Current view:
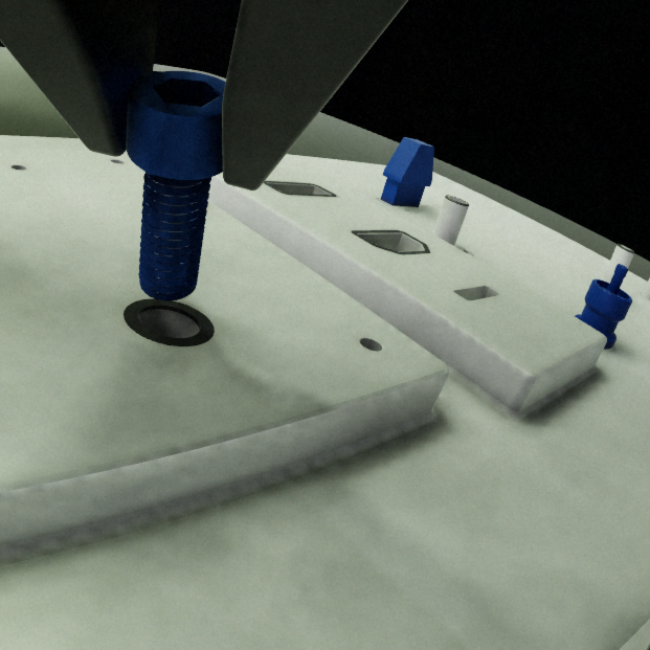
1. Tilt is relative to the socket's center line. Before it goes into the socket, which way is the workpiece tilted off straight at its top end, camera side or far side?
Camera side
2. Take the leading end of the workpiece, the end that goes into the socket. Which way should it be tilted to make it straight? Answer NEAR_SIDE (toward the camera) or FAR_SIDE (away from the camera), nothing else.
NEAR_SIDE
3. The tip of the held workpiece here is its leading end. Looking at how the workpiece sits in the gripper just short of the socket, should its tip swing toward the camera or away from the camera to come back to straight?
Its tip should swing 18° toward the camera.
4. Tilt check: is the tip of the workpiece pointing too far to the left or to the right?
right
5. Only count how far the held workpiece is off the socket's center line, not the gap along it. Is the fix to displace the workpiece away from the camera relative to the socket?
No
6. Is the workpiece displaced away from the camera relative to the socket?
Yes
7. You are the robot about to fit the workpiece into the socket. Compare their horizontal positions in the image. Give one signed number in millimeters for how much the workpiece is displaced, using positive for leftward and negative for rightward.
+1.4 mm
